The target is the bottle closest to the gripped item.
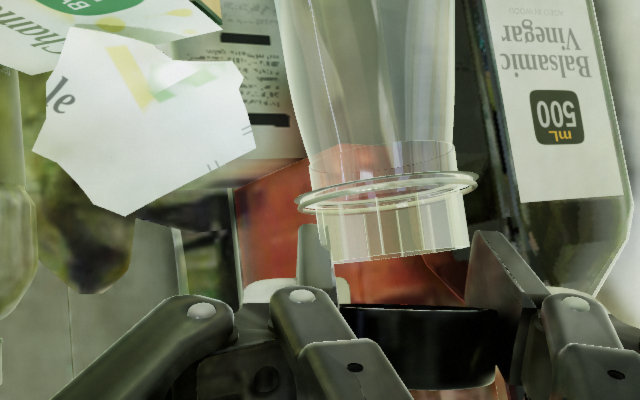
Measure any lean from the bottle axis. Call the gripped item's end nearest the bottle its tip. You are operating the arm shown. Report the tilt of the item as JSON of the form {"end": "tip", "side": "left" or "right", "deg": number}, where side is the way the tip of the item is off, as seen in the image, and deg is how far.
{"end": "tip", "side": "right", "deg": 8}
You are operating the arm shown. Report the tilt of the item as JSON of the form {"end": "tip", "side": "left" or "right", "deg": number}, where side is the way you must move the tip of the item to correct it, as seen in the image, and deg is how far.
{"end": "tip", "side": "left", "deg": 8}
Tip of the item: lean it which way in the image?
Left
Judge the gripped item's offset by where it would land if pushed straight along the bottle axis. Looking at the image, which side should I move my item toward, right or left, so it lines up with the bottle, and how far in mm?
Left, 1.6 mm
